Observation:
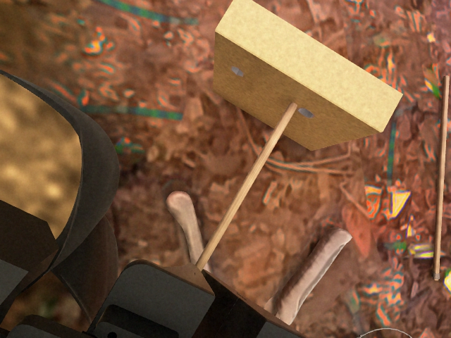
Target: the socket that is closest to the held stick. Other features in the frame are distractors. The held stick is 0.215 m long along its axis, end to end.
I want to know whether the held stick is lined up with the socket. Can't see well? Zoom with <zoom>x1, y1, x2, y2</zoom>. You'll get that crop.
<zoom>250, 70, 350, 170</zoom>
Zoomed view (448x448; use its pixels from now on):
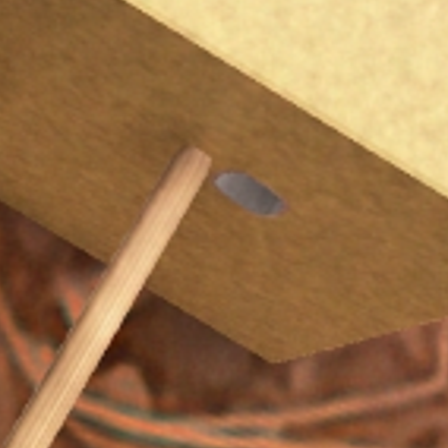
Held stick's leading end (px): [196, 154]
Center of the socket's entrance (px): [249, 194]
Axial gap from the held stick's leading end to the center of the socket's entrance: 0.9 mm
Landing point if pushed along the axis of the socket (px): [199, 148]
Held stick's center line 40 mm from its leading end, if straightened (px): [49, 409]

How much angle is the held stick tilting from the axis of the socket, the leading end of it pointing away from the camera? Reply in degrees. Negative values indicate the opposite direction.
-3

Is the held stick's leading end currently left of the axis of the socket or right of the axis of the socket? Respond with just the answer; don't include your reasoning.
Left

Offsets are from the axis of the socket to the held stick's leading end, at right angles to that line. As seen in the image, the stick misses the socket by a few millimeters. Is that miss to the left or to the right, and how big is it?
To the left, 8.9 mm

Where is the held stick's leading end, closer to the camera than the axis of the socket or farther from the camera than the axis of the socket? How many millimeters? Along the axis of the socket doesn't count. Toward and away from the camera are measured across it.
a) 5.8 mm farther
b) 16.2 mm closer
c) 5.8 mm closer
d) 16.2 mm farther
c

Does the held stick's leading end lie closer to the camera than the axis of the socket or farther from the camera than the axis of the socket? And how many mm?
Closer, 5.8 mm
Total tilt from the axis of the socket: 3°
